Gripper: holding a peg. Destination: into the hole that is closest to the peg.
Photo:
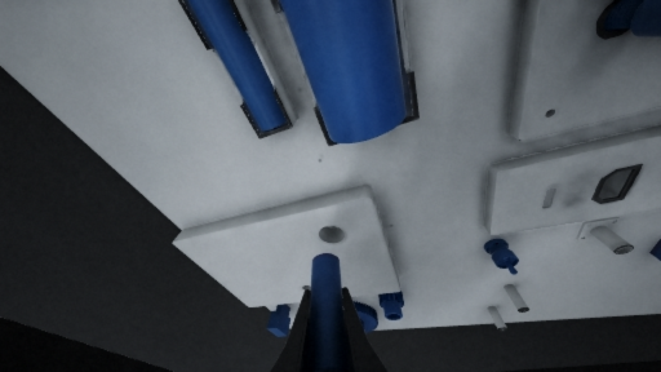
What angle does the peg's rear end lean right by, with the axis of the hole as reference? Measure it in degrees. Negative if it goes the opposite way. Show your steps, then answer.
Leading end at [325, 261]
30 mm back along its center line: [327, 318]
If it were straight, that would be at [319, 318]
The difference has a component of 7.4 px right
At about 2.17 px/mm, that's 7.4 / 2.17 = 3.4 mm
Its rear end leans asin(3.4 / 30) = 7° that way, so its leading end points left
Answer: 7
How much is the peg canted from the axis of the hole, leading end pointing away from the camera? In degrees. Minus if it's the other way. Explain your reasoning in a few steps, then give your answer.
If it were straight, the peg would be seen about 56° from end-on
It's seen about 55° from end-on
Its rear end leans 56 - 55 = 1° toward the camera, so its leading end points away from the camera
Answer: 1
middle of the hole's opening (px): [331, 235]
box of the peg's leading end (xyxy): [312, 252, 339, 269]
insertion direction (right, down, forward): [0.07, -0.59, 0.81]
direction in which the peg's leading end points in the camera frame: [-0.04, -0.57, 0.82]
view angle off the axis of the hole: 50 deg
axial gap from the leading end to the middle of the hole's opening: 19.7 mm
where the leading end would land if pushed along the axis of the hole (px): [328, 234]
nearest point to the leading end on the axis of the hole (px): [329, 261]
